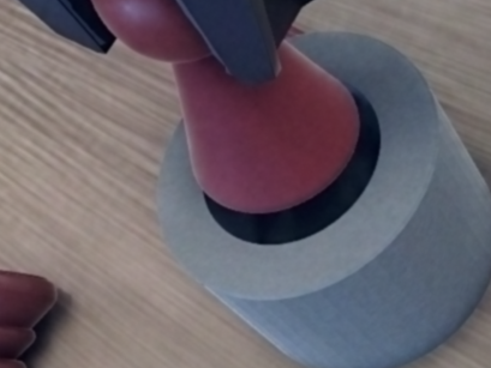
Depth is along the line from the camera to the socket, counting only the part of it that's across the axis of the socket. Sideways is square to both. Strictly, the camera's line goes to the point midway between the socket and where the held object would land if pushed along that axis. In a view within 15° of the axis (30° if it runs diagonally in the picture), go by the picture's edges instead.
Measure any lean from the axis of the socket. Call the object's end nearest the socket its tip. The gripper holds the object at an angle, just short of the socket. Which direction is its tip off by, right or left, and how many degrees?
Left, 8 degrees
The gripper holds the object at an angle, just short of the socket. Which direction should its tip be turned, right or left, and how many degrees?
Right, 8 degrees
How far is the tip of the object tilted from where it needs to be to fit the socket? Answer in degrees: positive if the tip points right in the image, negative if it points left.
-8°
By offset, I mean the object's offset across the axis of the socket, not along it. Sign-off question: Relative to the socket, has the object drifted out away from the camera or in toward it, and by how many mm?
Out away from the camera, 2.4 mm
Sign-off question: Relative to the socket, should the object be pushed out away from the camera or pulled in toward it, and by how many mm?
In toward the camera, 2.4 mm
